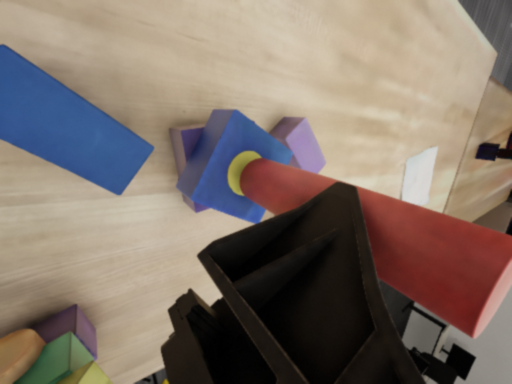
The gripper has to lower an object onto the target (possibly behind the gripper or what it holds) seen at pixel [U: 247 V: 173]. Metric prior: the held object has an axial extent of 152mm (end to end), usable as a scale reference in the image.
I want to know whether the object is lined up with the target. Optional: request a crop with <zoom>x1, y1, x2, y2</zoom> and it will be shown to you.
<zoom>200, 30, 470, 300</zoom>
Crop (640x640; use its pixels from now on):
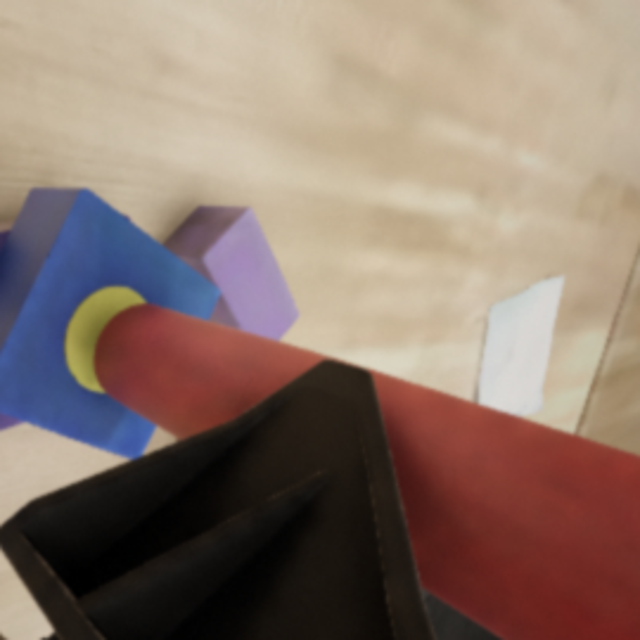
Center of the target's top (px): (113, 341)
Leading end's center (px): (139, 353)
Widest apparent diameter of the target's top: 108 px
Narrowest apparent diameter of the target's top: 87 px
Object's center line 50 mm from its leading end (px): (231, 396)
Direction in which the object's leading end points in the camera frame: [-0.52, -0.29, 0.80]
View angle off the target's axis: 36 deg
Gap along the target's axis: 0.31 cm
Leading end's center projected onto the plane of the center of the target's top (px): (134, 351)
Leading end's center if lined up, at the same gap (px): (118, 343)
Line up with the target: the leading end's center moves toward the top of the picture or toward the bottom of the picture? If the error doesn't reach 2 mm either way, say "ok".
ok
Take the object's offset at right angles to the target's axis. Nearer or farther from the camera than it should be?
farther
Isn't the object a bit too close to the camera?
No
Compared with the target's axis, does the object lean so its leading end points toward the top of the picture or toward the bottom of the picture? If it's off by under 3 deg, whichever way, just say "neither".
neither
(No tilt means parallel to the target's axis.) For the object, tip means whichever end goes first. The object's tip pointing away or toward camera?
away
